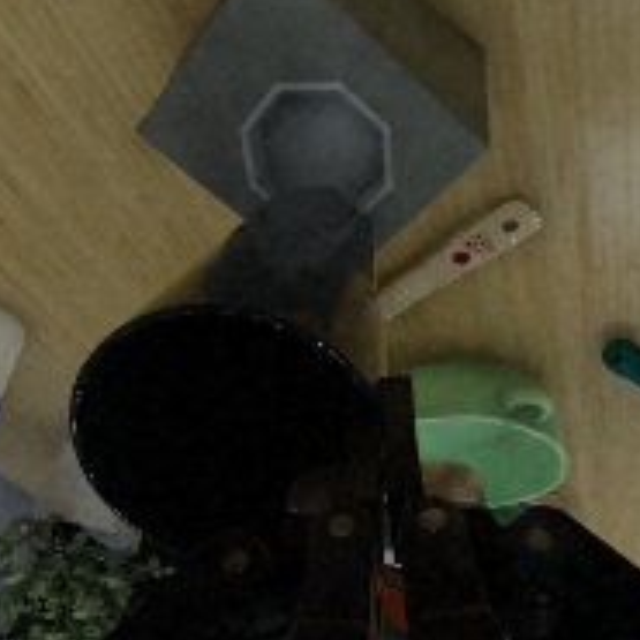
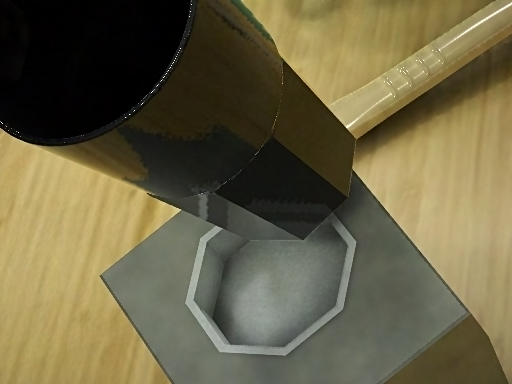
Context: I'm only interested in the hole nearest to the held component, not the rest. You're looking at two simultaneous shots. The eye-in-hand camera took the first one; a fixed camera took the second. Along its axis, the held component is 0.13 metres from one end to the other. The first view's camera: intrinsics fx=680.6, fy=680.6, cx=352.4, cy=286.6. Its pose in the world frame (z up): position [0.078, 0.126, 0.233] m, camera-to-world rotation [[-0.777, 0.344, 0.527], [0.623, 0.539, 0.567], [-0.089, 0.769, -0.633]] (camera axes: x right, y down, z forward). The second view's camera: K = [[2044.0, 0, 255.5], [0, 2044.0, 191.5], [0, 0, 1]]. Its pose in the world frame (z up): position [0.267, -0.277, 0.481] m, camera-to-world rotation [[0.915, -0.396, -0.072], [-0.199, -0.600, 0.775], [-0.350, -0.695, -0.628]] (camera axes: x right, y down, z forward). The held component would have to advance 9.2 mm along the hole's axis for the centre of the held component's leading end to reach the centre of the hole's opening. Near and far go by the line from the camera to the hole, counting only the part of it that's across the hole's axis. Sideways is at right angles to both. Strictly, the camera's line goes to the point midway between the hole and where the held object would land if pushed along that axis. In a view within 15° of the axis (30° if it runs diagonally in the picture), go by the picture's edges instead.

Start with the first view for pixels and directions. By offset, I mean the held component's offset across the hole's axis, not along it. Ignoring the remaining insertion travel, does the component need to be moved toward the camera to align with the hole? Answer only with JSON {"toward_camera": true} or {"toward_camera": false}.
{"toward_camera": true}
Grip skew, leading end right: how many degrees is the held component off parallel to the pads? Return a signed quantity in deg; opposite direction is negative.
5.9
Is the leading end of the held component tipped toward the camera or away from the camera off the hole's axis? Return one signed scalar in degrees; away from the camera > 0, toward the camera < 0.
8.8
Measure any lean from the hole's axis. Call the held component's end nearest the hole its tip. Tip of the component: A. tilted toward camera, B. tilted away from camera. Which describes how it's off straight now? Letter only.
B
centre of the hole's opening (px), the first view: (316, 158)
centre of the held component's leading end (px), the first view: (312, 245)
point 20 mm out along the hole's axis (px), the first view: (305, 179)
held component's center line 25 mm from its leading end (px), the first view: (302, 270)
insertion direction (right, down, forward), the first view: [0.16, -0.55, 0.82]
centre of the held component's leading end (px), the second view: (288, 171)
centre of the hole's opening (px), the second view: (269, 272)
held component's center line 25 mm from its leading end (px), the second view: (253, 146)
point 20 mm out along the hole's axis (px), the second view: (246, 247)
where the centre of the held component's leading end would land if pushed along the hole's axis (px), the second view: (298, 183)
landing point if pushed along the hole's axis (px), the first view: (317, 234)
